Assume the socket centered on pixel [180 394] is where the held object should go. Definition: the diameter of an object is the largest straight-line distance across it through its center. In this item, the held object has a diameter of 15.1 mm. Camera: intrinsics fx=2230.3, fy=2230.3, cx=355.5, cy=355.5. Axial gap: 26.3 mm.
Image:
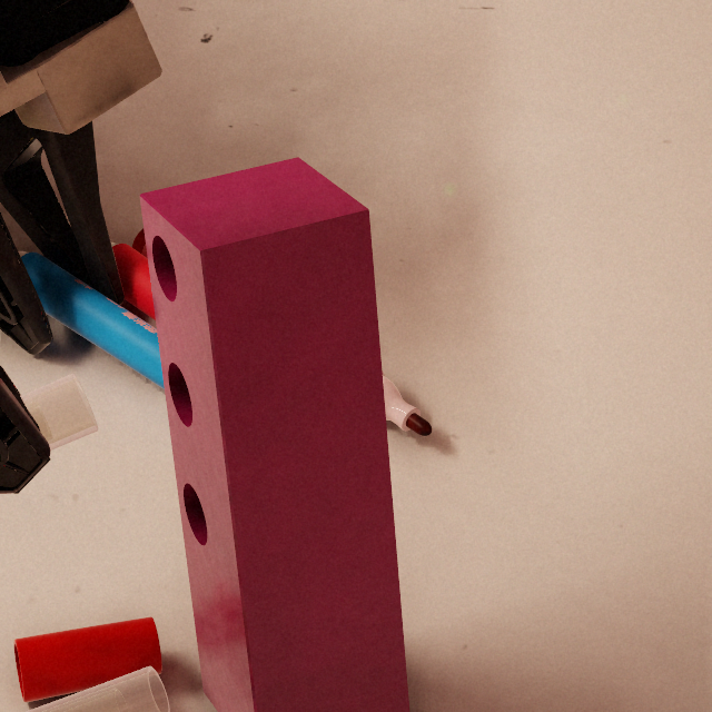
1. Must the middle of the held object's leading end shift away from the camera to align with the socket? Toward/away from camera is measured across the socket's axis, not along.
yes
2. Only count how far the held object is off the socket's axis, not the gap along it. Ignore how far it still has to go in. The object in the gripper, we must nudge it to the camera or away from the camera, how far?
Away from the camera, 11 mm.
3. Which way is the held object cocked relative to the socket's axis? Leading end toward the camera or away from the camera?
toward
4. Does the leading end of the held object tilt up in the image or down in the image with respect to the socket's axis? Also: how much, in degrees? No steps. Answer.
up, 9°
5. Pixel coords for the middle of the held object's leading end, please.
[85, 401]
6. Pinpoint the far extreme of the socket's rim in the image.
[171, 396]
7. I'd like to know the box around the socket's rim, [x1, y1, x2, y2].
[168, 362, 192, 426]
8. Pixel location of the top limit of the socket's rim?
[171, 362]
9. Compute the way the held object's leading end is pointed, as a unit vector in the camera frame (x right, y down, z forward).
[0.90, -0.39, 0.20]
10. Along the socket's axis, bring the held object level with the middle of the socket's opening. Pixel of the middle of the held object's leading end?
[187, 374]
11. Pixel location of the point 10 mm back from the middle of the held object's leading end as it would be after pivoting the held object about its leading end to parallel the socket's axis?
[46, 412]
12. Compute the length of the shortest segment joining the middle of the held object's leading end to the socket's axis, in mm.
12 mm
